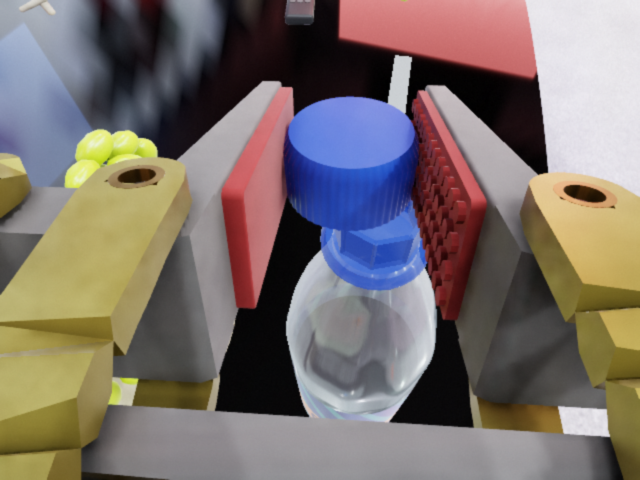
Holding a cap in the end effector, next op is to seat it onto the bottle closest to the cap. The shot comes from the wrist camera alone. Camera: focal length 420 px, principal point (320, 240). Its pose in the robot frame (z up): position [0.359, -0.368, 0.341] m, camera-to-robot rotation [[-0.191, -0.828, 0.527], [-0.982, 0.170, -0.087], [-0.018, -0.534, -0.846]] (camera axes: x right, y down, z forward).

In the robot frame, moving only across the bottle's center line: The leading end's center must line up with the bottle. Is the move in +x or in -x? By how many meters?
-x, 0.002 m

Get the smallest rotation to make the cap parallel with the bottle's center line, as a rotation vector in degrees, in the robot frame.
[-2, -10, 0]

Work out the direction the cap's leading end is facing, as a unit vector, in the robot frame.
[-0.17, 0.03, -0.99]

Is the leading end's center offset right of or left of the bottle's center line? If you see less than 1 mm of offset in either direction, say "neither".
Left

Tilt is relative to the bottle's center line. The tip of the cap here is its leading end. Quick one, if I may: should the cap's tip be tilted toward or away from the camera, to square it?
Away

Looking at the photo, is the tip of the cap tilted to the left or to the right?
To the right.

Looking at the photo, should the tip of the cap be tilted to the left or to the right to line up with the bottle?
To the left.
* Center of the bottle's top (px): (381, 204)
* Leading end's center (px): (348, 185)
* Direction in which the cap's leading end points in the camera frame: [0.02, 0.67, 0.74]
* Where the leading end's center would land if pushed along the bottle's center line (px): (347, 202)
